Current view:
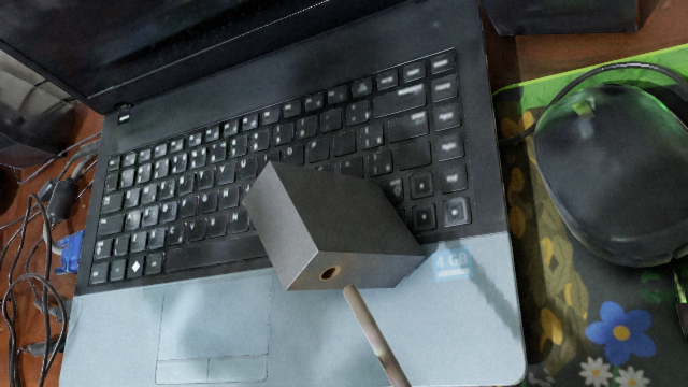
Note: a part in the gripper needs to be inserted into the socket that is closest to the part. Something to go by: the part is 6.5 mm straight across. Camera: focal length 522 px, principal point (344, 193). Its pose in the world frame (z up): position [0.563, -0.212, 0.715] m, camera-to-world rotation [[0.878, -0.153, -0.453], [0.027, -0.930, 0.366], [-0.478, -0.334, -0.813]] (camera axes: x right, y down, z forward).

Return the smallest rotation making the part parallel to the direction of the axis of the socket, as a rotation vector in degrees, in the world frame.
[1, 0, 0]

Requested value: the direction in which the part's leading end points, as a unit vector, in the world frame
[-0.53, 0.85, -0.02]
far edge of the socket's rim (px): (332, 277)
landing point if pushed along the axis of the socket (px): (337, 266)

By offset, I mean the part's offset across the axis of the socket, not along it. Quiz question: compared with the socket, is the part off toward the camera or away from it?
Toward it

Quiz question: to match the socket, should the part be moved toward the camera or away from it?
Away from it

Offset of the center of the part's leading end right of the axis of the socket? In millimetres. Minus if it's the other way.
4.1

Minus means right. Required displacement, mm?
4.1 mm
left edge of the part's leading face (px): (341, 291)
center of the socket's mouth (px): (330, 273)
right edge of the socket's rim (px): (338, 268)
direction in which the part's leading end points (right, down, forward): [-0.43, -0.70, 0.56]
